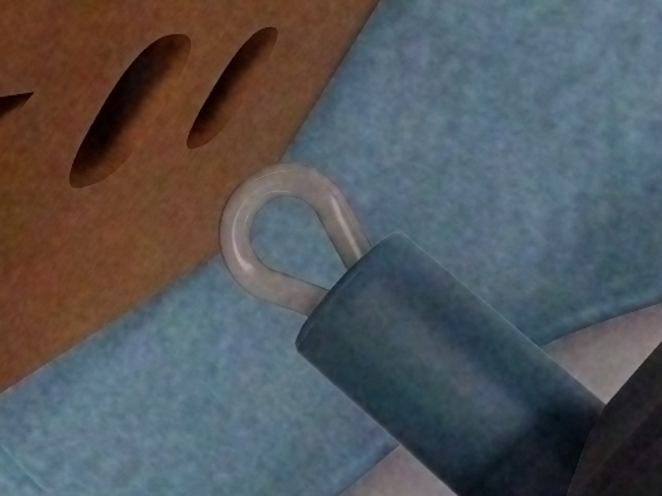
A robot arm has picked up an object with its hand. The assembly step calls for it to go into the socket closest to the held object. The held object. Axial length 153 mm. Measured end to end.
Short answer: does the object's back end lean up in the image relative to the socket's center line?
No

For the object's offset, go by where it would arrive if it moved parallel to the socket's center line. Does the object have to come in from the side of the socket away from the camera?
Yes

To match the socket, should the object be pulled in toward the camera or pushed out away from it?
Pulled in
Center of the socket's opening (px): [132, 111]
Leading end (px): [234, 189]
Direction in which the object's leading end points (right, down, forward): [-0.75, -0.65, 0.09]
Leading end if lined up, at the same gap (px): [233, 180]
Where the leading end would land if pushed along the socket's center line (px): [135, 121]
